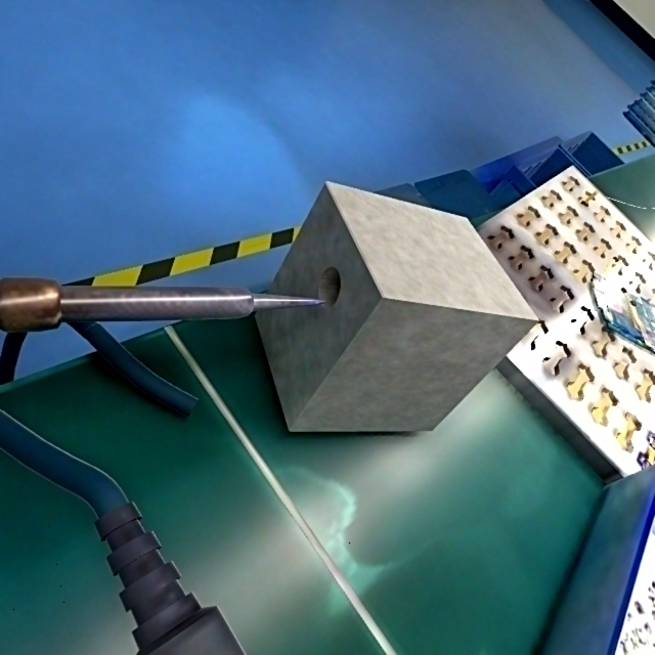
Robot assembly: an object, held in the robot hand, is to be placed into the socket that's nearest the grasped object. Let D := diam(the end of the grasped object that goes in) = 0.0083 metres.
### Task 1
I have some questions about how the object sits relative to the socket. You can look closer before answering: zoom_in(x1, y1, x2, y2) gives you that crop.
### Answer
zoom_in(240, 240, 360, 360)
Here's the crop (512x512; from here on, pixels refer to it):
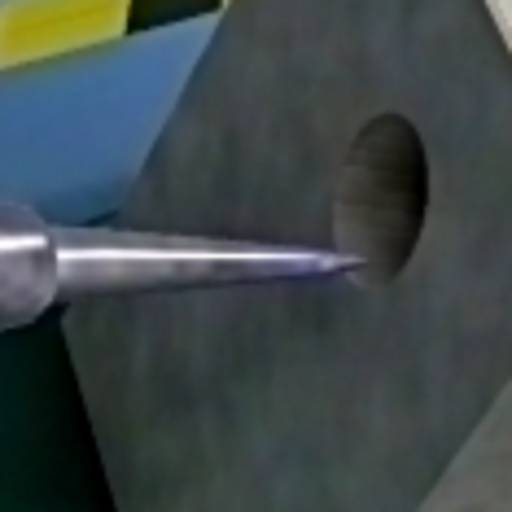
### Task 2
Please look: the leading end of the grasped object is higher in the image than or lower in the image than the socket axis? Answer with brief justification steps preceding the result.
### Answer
Leading end at (365, 262), socket at (379, 201)
Gap along the axis ≈ 1.9 mm
Pushed straight in, it lands at (390, 265)
Its miss has a component of 62.2 px toward the bottom of the picture
Scale that way ≈ 15.47 px/mm
Offset = 62.2 / 15.47 = 4.0 mm
So: lower
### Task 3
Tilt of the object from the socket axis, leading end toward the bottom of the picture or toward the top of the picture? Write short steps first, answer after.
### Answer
Leading end at (365, 262)
10 mm back along its center line: (216, 263)
If it were straight, that would be at (227, 243)
The difference has a component of 21.6 px toward the bottom of the picture
At about 16.11 px/mm, that's 21.6 / 16.11 = 1.3 mm
Its back end leans asin(1.3 / 10) = 7° that way, so its leading end points toward the top of the picture
So: up
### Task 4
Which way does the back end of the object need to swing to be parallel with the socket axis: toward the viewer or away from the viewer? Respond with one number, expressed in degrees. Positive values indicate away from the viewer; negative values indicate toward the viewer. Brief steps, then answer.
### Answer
If it were straight, the object would be seen about 59° from end-on
It's seen about 68° from end-on
Its back end leans 68 - 59 = 9° away from the viewer, so its leading end points toward the viewer
So: -9
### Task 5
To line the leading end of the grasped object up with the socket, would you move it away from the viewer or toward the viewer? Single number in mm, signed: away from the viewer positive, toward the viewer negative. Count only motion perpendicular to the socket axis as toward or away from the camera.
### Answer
+2.5
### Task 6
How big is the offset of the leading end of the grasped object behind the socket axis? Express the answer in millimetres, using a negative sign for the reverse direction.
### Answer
-2.5
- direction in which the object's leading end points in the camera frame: [0.93, -0.03, 0.38]
